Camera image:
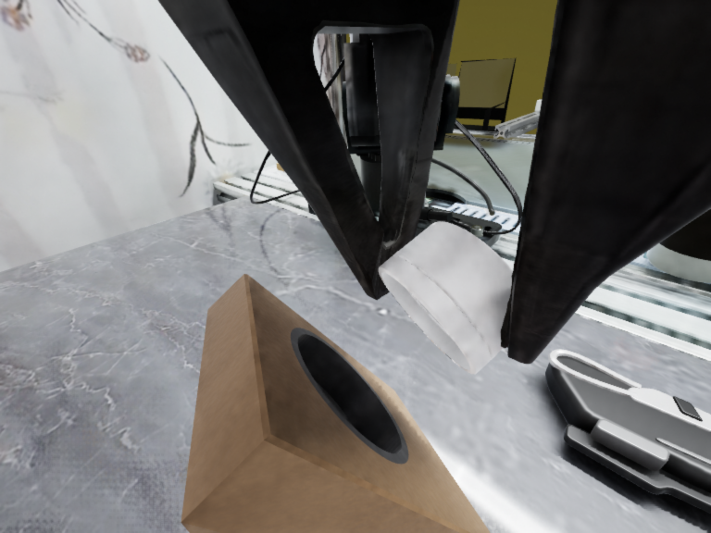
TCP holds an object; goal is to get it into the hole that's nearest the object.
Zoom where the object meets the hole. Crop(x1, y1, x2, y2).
crop(220, 153, 600, 533)
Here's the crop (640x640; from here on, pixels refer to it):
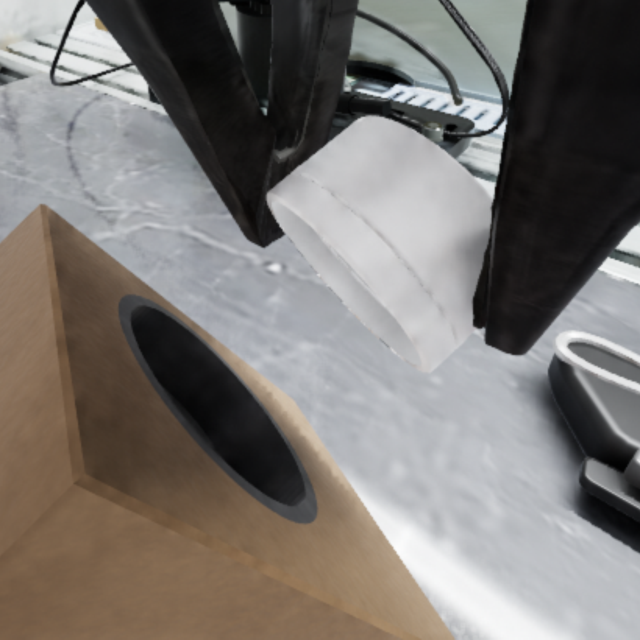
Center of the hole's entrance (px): (218, 395)
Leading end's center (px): (340, 281)
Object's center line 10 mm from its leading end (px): (394, 233)
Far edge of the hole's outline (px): (236, 377)
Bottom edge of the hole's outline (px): (305, 495)
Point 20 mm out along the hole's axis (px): (320, 293)
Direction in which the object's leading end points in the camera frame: [-0.76, 0.64, -0.09]
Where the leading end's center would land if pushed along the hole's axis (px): (218, 401)
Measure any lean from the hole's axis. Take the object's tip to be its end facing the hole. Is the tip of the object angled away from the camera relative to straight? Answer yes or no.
no
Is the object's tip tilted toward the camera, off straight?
Yes.
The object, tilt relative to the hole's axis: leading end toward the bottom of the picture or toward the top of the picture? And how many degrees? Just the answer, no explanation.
3° up
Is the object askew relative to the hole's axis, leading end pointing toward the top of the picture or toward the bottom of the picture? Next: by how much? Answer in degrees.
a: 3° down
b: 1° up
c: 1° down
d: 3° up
d
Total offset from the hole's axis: 2.2 mm
